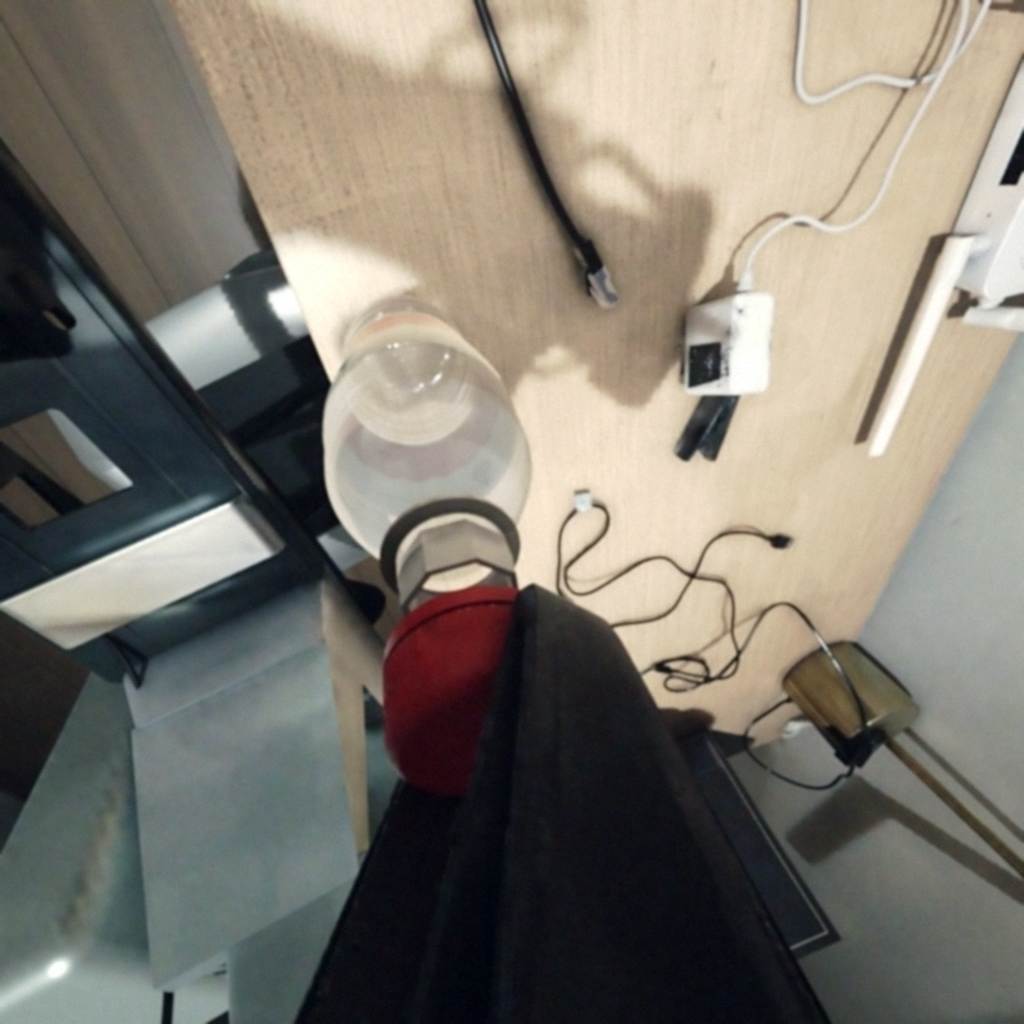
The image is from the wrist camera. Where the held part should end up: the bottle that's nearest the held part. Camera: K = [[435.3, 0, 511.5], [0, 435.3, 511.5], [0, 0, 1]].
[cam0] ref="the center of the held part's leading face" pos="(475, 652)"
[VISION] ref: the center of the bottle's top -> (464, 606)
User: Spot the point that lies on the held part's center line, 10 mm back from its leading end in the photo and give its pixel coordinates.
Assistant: (485, 703)

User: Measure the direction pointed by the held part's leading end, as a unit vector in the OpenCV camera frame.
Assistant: [-0.22, -0.53, 0.82]

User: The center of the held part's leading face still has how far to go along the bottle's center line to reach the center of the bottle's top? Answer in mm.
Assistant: 15 mm

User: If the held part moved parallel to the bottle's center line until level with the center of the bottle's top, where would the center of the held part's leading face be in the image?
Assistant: (461, 593)

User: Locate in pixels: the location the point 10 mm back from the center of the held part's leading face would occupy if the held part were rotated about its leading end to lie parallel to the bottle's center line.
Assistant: (488, 703)

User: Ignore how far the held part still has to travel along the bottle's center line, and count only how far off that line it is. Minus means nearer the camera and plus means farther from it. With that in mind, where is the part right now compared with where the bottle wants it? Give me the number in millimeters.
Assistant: -4 mm

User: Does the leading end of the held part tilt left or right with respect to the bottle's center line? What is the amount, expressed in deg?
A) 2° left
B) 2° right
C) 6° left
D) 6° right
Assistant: B

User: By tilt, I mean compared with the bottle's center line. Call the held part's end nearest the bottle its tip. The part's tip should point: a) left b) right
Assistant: a

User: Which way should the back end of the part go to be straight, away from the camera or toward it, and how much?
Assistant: Away from the camera, 2 degrees.

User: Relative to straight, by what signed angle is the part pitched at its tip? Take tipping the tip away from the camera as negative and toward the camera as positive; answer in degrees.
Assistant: -2°
